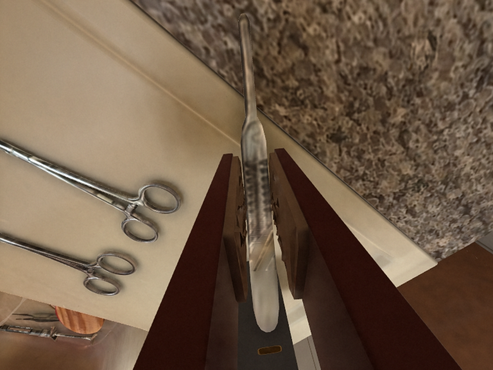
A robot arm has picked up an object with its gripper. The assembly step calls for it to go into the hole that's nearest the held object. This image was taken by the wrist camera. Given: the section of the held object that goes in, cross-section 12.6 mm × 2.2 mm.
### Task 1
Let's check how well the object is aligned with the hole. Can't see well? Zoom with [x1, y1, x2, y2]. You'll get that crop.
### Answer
[230, 250, 350, 370]
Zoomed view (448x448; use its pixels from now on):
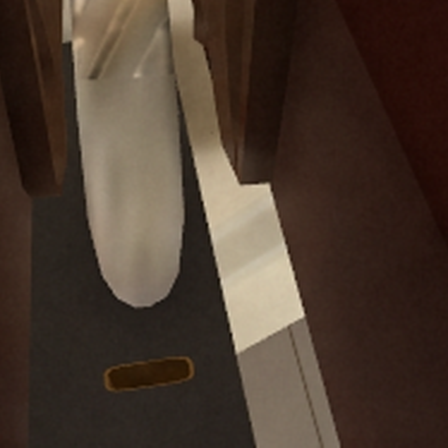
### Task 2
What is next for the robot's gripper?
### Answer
Swing the object's rear end 10° left and 9° toward the camera, pivoting on its leading end. Twist it 3° counterclockwise, as seen from its rear end. Shift the object 2.4 mm left and 2.9 mm away from the camera. Then push it straight in.
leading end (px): (142, 302)
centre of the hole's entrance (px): (148, 373)
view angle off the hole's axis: 19°
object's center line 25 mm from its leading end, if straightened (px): (112, 207)
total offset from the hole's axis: 3.8 mm
